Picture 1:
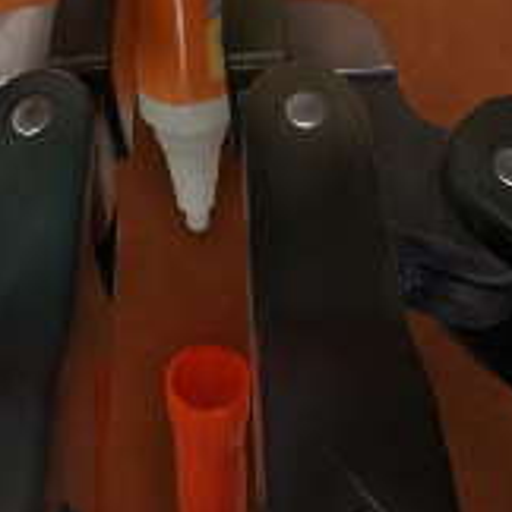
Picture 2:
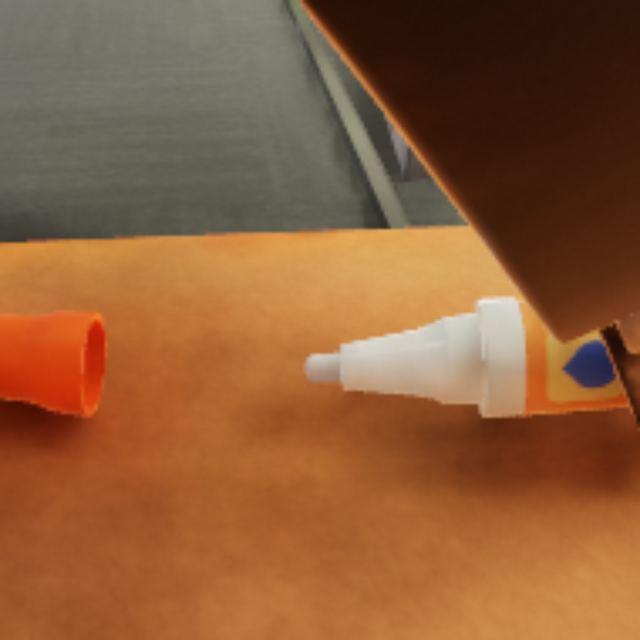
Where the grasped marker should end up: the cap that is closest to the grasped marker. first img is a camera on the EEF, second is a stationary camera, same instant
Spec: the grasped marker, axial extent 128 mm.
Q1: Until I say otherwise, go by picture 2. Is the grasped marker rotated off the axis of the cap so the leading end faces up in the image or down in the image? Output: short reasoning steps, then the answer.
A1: Leading end at (305,369)
30 mm back along its center line: (524,355)
If it were straight, that would be at (521,383)
The difference has a component of 27.2 px up in the image
At about 7.3 px/mm, that's 27.2 / 7.3 = 3.7 mm
Its tail end leans asin(3.7 / 30) = 7° that way, so its leading end points down in the image
Answer: down
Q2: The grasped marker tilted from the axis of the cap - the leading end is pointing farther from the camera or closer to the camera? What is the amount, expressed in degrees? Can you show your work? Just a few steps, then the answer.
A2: If it were straight, the grasped marker would be seen about 89° from end-on
It's seen about 85° from end-on
Its tail end leans 89 - 85 = 4° closer to the camera, so its leading end points farther from the camera
Answer: 4° farther
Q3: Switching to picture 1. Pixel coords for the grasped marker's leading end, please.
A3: (198,225)
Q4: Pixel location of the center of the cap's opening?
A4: (208,377)
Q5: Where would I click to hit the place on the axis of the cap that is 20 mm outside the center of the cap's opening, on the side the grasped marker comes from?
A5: (204,271)
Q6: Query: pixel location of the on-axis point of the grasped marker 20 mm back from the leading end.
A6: (190,123)
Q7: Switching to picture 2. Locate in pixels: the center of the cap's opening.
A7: (94,364)
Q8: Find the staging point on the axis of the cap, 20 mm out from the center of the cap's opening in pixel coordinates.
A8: (235,376)
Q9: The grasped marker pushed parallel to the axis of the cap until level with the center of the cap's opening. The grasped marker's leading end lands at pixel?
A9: (94,352)
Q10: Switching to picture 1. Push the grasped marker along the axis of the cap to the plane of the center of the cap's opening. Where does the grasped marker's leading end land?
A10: (203,385)
